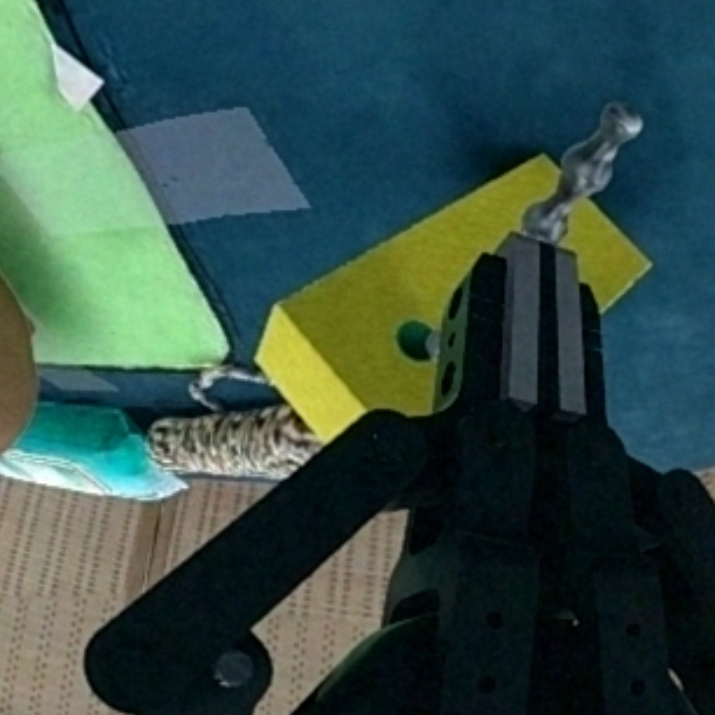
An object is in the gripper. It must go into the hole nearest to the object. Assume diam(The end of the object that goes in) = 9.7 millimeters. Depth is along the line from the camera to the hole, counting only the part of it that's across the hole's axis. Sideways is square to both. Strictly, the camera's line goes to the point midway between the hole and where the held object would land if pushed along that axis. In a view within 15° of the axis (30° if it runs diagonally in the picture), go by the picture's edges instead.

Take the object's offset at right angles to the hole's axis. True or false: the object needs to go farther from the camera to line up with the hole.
True
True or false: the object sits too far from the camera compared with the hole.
False
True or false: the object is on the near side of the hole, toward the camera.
True
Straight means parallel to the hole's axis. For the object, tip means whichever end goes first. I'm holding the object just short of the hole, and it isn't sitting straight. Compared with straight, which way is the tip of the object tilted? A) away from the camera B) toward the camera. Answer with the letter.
B
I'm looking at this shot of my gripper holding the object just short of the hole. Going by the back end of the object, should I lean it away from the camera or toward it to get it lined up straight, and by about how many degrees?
Toward the camera, 1.5°
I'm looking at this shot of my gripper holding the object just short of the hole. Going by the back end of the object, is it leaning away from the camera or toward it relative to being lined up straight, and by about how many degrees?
Away from the camera, 1.5°
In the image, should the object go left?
Yes
